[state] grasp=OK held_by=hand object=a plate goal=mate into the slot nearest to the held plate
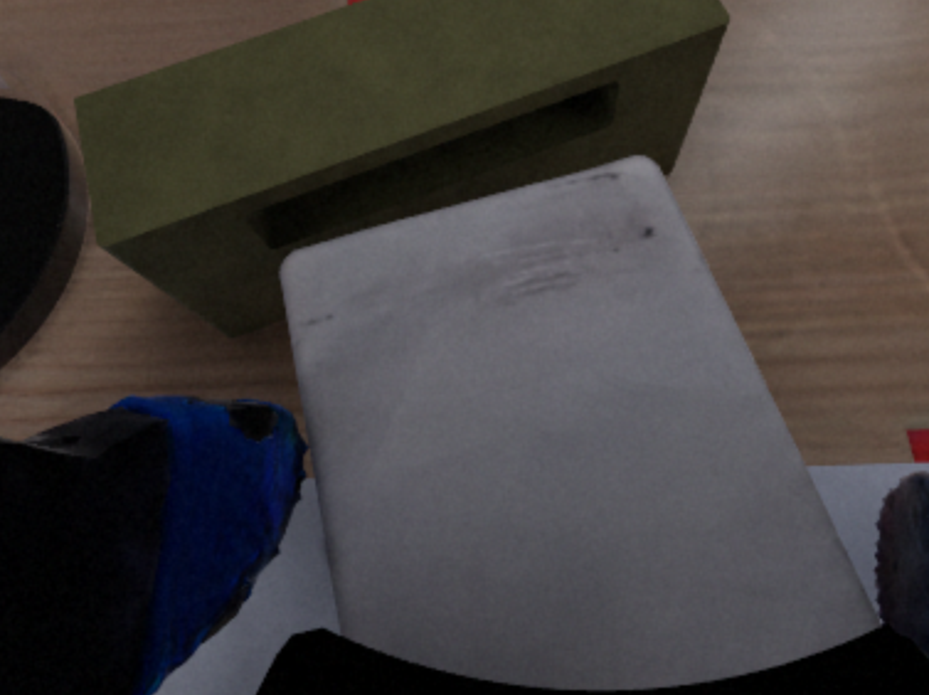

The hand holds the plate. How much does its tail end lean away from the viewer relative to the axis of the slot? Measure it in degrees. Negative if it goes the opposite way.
-6

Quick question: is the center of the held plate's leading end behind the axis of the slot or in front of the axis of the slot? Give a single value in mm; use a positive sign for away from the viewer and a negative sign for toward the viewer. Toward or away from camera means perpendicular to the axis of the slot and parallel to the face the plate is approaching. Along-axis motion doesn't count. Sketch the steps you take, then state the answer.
Leading end at (470, 213), slot at (441, 167)
Gap along the axis ≈ 11.8 mm
Pushed straight in, it lands at (446, 152)
Its miss has a component of 11.5 px toward the viewer
Scale that way ≈ 2.44 px/mm
Offset = 11.5 / 2.44 = 4.7 mm
Final answer: -4.7

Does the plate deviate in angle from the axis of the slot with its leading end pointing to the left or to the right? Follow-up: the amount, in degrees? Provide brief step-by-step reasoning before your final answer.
Leading end at (470, 213)
50 mm back along its center line: (577, 541)
If it were straight, that would be at (598, 535)
The difference has a component of 22.4 px to the left
At about 7.53 px/mm, that's 22.4 / 7.53 = 3.0 mm
Its tail end leans asin(3.0 / 50) = 3° that way, so its leading end points to the right
Final answer: right, 3 degrees

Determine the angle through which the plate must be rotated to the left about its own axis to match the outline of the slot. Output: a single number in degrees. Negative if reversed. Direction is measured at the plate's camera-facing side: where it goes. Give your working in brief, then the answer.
Across its leading end, its midline runs from (286, 264) to (644, 166)
Matched to the slot, that would run from (289, 268) to (646, 160)
So it's rolled about 3° to the right
Final answer: 3

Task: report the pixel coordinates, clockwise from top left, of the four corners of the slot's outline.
(240, 216), (621, 78), (612, 125), (271, 250)

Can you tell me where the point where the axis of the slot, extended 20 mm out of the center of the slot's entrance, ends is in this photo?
(481, 270)

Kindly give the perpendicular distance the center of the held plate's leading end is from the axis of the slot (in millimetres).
5.0 mm
